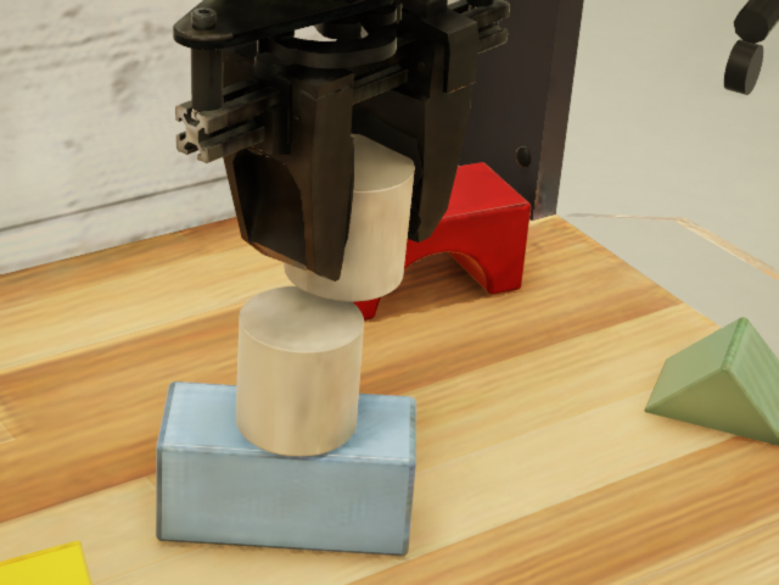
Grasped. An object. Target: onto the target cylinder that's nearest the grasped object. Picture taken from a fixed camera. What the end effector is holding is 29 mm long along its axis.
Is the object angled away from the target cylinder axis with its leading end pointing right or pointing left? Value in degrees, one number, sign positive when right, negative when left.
-1

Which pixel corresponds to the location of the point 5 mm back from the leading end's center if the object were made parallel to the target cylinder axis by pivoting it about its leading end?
(344, 252)

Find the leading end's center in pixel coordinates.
(343, 271)

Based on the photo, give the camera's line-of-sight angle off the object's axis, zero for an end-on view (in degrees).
59 degrees

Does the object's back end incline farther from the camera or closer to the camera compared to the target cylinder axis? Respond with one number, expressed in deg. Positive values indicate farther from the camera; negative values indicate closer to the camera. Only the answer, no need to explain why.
-1

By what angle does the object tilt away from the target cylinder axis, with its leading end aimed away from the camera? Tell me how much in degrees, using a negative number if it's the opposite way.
1

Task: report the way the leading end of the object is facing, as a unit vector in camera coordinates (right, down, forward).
[-0.09, 0.85, 0.52]

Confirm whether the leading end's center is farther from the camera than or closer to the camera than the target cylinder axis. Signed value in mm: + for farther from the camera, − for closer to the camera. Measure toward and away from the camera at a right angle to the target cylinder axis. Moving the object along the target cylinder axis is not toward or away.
17.9

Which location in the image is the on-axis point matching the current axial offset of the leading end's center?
(302, 307)

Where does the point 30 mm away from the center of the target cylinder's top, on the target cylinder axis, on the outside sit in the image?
(308, 200)

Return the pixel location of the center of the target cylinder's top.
(301, 316)

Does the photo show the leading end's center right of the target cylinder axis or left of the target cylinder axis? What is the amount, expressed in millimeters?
right, 9.0 mm

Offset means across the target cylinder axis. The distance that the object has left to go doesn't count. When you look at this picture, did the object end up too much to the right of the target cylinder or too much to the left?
right

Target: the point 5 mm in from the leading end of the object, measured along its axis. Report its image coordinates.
(345, 252)

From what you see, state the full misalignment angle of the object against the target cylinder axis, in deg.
1 degree
